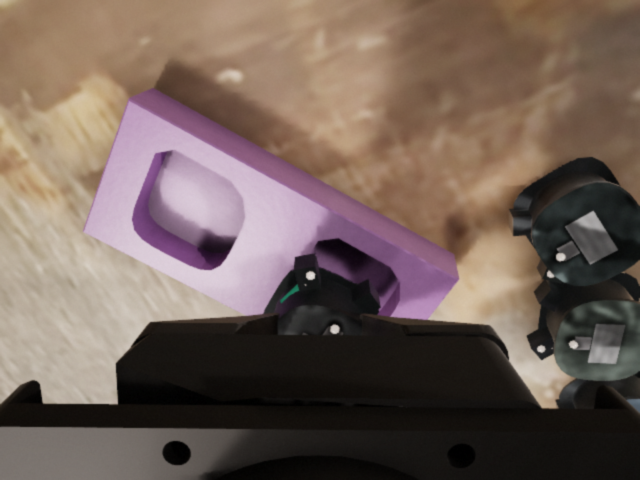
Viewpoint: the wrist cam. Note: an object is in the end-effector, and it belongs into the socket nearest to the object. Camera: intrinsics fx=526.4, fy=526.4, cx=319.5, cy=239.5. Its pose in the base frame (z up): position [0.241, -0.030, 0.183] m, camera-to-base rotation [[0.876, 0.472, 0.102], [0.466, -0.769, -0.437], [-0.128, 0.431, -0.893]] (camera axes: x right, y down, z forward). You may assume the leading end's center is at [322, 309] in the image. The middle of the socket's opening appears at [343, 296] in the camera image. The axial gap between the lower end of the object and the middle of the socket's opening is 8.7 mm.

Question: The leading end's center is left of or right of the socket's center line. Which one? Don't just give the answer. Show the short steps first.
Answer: Leading end at [322, 309], socket at [343, 296]
Gap along the axis ≈ 8.7 mm
Pushed straight in, it lands at [325, 296]
Its miss has a component of 18.4 px left
Scale that way ≈ 2.75 px/mm
Offset = 18.4 / 2.75 = 6.7 mm
Final answer: Left
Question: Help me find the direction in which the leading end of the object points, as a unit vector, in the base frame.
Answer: [-0.13, -0.02, -0.99]
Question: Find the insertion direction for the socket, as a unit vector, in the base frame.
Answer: [0.00, 0.00, -1.00]
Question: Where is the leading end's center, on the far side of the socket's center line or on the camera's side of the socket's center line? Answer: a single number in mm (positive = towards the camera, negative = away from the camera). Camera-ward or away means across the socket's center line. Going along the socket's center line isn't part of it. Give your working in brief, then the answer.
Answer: Leading end at [322, 309], socket at [343, 296]
Gap along the axis ≈ 8.7 mm
Pushed straight in, it lands at [325, 296]
Its miss has a component of 3.4 px away from the camera
Scale that way ≈ 2.33 px/mm
Offset = 3.4 / 2.33 = 1.5 mm
Final answer: -1.5
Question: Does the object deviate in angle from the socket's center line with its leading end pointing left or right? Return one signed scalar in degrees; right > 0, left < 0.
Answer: -7
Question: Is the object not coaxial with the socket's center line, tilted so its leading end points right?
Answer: No
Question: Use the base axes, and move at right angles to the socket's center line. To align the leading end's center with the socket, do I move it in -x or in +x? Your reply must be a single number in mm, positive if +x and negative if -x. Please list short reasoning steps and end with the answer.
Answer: Move right ≈ 6.7 mm, along [0.94, 0.33, 0.00]
Move away from the camera ≈ -1.5 mm, along [0.33, -0.94, 0.00]
x: 6.7 × 0.94 + -1.5 × 0.33 = 5.8 mm
Final answer: 5.8
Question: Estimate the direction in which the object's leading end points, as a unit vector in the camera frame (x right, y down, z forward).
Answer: [0.00, -0.48, 0.88]
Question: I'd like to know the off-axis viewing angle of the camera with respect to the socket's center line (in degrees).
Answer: 32
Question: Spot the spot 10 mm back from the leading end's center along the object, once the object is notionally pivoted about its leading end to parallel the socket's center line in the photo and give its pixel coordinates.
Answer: [318, 325]
